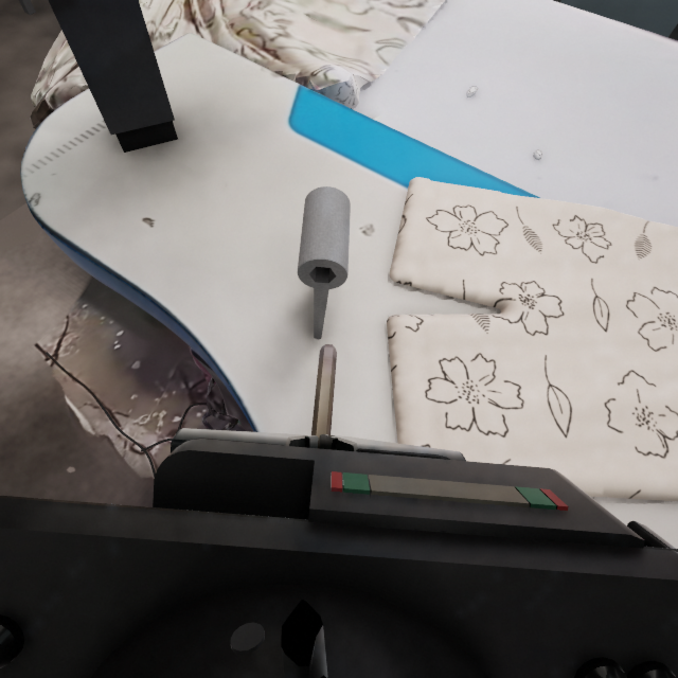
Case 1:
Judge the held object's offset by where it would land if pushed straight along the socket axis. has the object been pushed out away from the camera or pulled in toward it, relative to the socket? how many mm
pushed out away from the camera, 2.3 mm
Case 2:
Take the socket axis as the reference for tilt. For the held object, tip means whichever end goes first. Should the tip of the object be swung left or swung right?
It should be swung left.
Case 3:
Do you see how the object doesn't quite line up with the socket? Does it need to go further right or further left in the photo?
It needs to go further left.
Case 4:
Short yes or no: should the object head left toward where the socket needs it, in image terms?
Yes
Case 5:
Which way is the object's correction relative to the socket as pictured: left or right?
Left
